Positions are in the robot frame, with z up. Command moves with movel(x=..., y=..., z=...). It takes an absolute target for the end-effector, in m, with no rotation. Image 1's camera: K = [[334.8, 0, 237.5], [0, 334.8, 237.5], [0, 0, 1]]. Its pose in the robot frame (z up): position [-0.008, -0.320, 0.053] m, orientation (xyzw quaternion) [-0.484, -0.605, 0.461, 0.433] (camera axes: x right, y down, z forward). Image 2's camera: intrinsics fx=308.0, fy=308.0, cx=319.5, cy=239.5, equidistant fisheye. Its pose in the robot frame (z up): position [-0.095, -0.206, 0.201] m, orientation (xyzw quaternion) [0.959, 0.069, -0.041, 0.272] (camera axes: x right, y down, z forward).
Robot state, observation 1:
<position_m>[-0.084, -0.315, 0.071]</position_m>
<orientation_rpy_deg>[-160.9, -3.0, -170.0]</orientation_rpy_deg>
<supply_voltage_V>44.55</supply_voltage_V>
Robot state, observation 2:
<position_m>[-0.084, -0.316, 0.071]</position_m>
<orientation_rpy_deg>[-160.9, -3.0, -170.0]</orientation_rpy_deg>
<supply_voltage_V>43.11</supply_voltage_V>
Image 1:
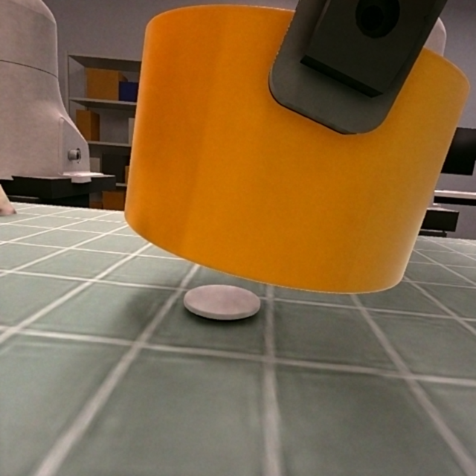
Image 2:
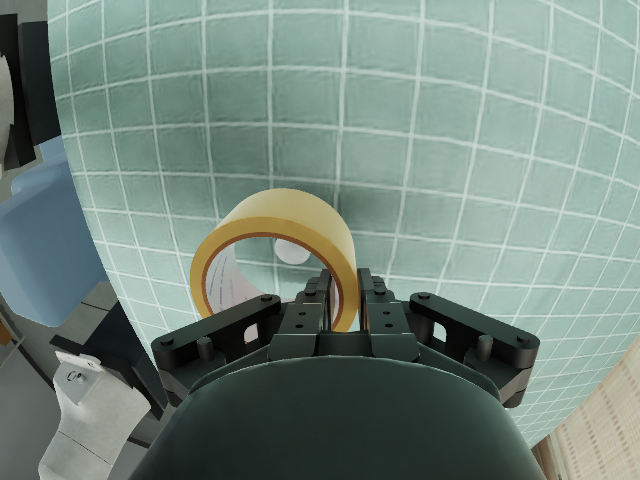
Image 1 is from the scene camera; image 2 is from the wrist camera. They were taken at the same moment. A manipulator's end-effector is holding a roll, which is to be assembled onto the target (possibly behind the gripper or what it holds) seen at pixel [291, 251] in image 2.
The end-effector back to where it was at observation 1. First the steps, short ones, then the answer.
Now at [-0.084, -0.316, 0.071]
Move by [0.000, 0.001, 0.000]
x: -0.084 + 0.000 = -0.084
y: -0.316 + 0.001 = -0.315
z: 0.071 + 0.000 = 0.071
Answer: movel(x=-0.084, y=-0.315, z=0.071)
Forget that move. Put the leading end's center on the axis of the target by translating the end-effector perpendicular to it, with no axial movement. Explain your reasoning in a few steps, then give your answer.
Now at [-0.084, -0.316, 0.071]
Move by [0.000, -0.013, 0.000]
x: -0.084 + 0.000 = -0.084
y: -0.316 - 0.013 = -0.329
z: 0.071 + 0.000 = 0.071
Answer: movel(x=-0.084, y=-0.329, z=0.071)
